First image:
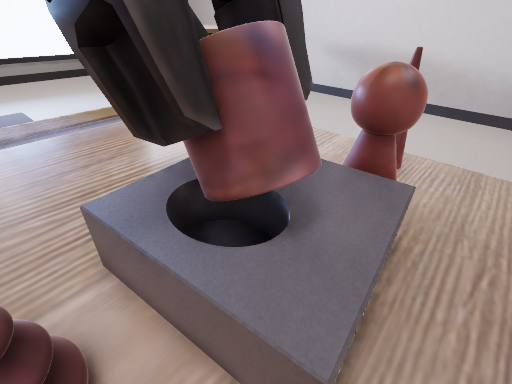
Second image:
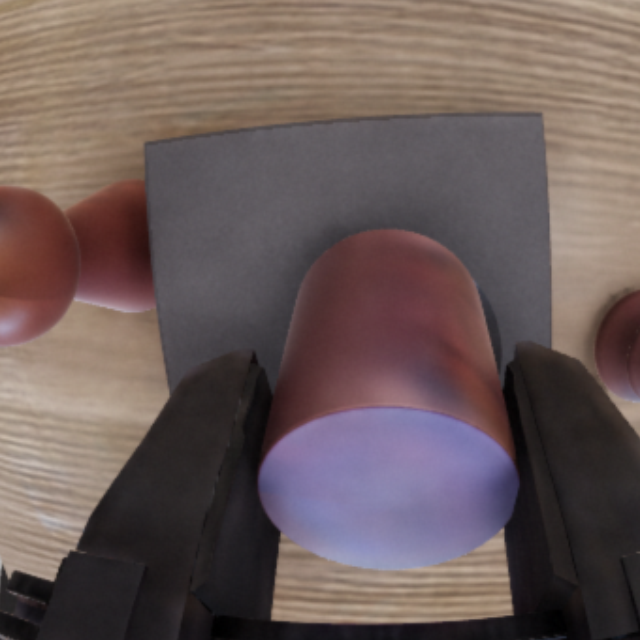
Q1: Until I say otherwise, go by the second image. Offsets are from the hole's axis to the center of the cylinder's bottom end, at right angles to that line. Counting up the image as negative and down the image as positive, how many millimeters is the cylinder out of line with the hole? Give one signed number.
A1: -10 mm
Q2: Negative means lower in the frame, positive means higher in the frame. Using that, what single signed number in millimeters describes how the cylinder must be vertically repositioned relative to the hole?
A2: -10 mm
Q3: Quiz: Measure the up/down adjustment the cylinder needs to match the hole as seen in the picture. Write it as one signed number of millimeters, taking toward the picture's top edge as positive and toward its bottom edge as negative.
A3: -10 mm
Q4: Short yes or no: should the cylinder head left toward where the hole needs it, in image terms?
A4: No
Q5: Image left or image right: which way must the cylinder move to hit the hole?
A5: Image right
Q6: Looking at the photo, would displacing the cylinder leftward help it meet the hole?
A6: No
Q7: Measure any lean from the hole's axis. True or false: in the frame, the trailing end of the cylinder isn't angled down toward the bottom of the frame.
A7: False
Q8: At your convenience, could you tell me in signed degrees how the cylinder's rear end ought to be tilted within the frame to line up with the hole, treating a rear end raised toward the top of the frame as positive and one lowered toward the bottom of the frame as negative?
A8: +26°
